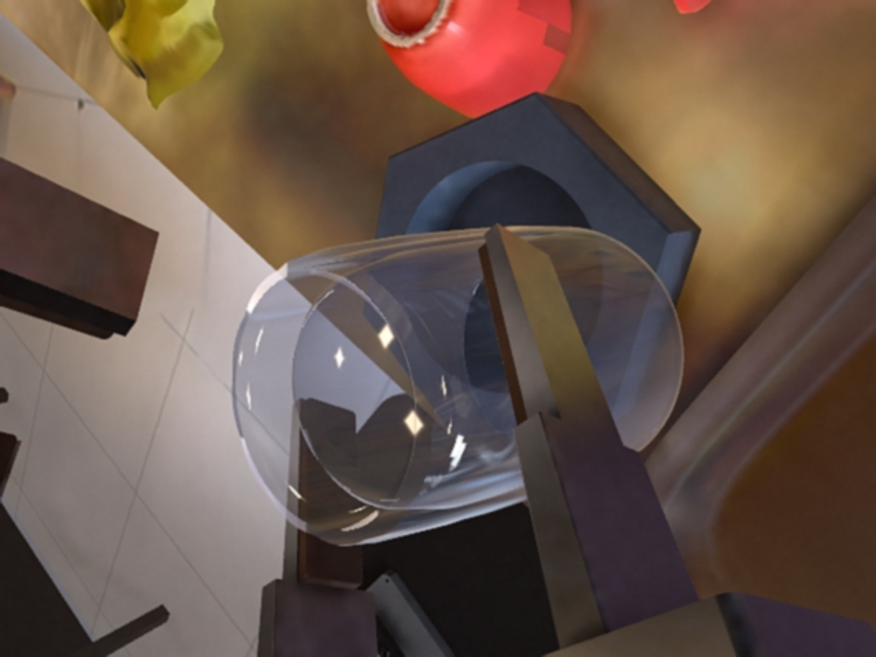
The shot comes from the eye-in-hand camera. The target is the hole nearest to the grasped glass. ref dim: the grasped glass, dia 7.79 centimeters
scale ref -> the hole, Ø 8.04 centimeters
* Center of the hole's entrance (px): (491,280)
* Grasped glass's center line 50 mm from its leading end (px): (472,368)
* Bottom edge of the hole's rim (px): (524,391)
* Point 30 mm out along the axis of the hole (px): (442,289)
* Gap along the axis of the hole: 6.7 mm
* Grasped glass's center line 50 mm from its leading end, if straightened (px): (479,385)
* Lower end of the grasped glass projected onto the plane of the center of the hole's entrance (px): (569,346)
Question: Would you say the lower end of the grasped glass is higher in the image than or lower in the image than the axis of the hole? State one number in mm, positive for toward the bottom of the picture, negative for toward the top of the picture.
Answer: 29.0
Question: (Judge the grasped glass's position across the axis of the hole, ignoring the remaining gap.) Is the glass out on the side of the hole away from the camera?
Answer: No
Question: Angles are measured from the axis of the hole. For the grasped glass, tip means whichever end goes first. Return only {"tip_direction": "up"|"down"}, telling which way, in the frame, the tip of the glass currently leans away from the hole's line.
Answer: {"tip_direction": "down"}
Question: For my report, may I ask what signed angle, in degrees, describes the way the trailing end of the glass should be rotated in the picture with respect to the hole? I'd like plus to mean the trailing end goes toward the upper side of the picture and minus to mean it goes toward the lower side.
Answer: -5°
